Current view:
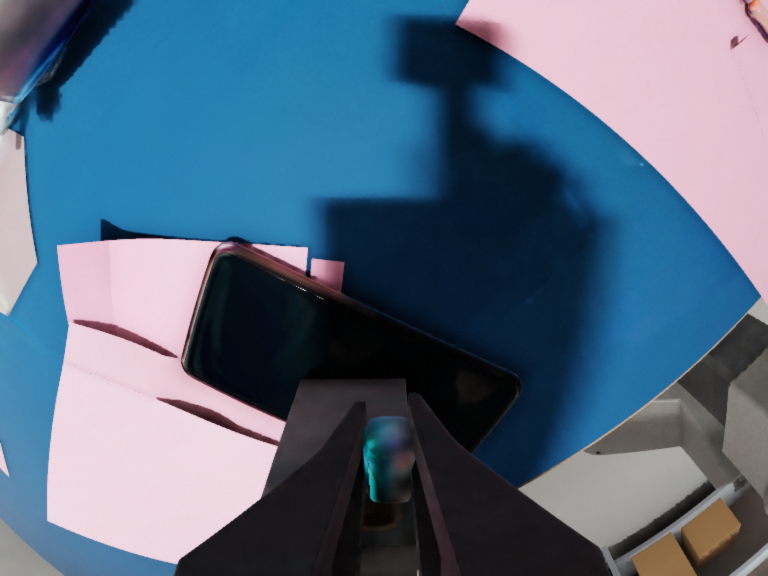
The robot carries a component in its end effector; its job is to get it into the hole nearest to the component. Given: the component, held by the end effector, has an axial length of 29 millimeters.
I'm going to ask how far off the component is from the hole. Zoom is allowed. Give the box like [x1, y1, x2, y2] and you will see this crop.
[350, 426, 500, 576]
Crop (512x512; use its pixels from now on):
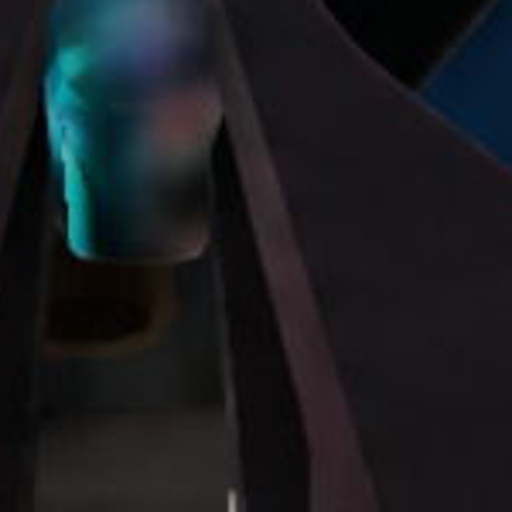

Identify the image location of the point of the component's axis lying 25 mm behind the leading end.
[136, 41]

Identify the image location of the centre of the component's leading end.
[137, 215]

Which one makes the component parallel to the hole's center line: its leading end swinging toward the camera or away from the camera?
toward

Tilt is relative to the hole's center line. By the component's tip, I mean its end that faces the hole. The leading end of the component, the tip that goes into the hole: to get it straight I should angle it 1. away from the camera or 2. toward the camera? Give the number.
2

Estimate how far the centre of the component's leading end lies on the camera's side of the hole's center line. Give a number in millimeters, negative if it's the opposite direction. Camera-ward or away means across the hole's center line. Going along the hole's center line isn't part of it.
-4.8

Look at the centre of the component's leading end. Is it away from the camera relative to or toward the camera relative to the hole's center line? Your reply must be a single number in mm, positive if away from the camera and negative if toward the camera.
4.8

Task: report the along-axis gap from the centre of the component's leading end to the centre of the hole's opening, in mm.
2.2 mm

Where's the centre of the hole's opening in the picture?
[73, 271]
